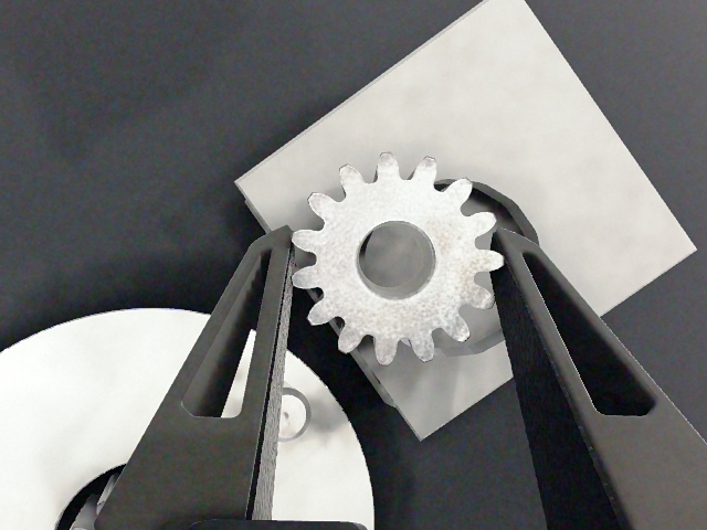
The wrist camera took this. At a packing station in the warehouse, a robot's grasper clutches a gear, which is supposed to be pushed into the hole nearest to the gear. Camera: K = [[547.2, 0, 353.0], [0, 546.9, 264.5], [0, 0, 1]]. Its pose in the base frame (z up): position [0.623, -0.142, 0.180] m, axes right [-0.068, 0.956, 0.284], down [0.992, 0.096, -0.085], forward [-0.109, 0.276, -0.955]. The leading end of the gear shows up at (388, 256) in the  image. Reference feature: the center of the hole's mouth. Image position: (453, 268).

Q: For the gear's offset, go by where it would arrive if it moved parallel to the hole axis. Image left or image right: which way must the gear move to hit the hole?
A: Image right
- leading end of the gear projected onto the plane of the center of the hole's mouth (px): (387, 255)
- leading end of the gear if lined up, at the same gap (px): (458, 270)
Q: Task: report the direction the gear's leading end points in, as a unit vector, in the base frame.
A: [-0.15, 0.28, -0.95]
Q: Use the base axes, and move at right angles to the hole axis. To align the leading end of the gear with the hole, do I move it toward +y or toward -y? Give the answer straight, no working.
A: +y
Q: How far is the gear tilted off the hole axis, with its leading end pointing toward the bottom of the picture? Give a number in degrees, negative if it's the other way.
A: 0
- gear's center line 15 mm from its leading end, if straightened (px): (392, 258)
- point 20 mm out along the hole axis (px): (468, 273)
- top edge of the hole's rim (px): (454, 178)
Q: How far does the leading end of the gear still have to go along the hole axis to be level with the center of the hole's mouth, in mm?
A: Unclear from nearly end-on: probably 4 to 20 mm. A side view would help.
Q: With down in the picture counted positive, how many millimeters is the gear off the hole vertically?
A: -3.3 mm
